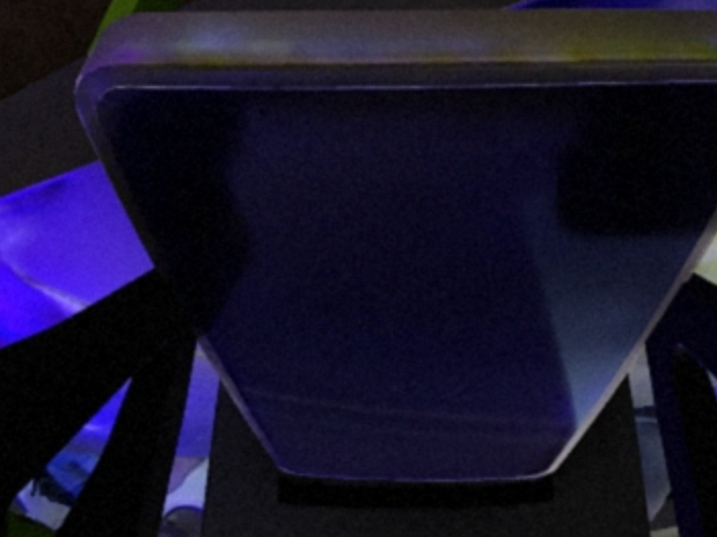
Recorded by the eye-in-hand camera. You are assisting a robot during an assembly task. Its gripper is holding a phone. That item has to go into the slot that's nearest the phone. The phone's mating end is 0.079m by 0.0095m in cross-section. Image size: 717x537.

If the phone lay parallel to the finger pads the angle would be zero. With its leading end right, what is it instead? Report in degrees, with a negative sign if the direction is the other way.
1

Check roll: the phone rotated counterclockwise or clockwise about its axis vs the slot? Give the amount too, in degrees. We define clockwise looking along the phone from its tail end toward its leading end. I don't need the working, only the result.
1 degree clockwise

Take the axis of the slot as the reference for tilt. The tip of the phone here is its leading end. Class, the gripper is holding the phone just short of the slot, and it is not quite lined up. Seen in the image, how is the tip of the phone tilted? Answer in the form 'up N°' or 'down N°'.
down 3°

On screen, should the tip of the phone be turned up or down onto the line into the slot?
up

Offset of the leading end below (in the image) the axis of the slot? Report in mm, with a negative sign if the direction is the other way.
-7.4

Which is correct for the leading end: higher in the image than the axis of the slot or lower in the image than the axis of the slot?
higher

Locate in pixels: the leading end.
(416, 466)

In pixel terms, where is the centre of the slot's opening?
(415, 491)

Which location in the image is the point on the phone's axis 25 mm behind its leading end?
(417, 443)

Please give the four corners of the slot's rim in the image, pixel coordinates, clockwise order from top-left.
(279, 469), (551, 468), (553, 501), (276, 503)

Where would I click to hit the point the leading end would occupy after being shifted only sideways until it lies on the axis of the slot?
(415, 490)

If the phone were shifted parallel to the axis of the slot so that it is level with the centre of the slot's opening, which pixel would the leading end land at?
(416, 467)
